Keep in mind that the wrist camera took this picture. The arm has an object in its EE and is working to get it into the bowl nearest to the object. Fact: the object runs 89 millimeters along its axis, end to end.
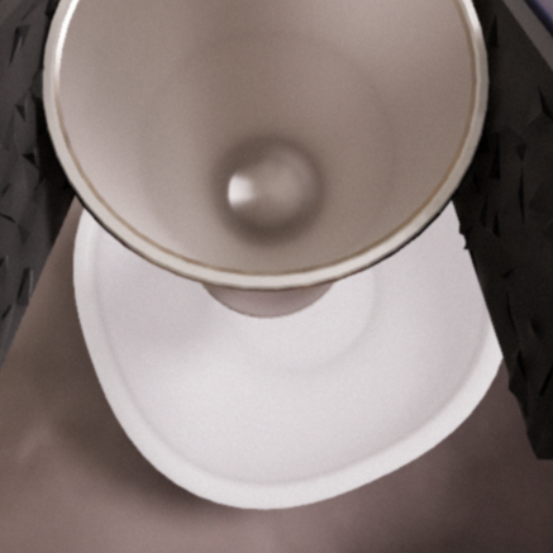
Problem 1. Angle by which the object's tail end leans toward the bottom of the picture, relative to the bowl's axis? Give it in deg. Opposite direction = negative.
1
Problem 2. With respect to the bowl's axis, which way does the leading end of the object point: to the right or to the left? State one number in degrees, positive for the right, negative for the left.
-8
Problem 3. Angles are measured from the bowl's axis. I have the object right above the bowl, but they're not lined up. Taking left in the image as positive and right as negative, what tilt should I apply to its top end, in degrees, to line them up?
8°
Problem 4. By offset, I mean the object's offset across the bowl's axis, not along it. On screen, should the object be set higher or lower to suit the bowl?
lower
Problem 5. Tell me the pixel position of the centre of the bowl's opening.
(280, 270)
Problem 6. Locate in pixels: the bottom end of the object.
(267, 235)
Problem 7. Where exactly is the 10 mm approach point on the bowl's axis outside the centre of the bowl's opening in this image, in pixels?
(275, 263)
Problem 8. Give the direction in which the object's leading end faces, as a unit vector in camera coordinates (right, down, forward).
[-0.01, 0.26, 0.97]
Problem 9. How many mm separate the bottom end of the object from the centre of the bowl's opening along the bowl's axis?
Hard to tell from nearly end-on: probably 13 to 32 mm. A look from the side would settle it.
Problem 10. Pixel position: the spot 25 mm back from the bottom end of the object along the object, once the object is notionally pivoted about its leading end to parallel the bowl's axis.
(249, 208)
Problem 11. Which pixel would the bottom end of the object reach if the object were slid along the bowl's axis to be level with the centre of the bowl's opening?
(279, 252)
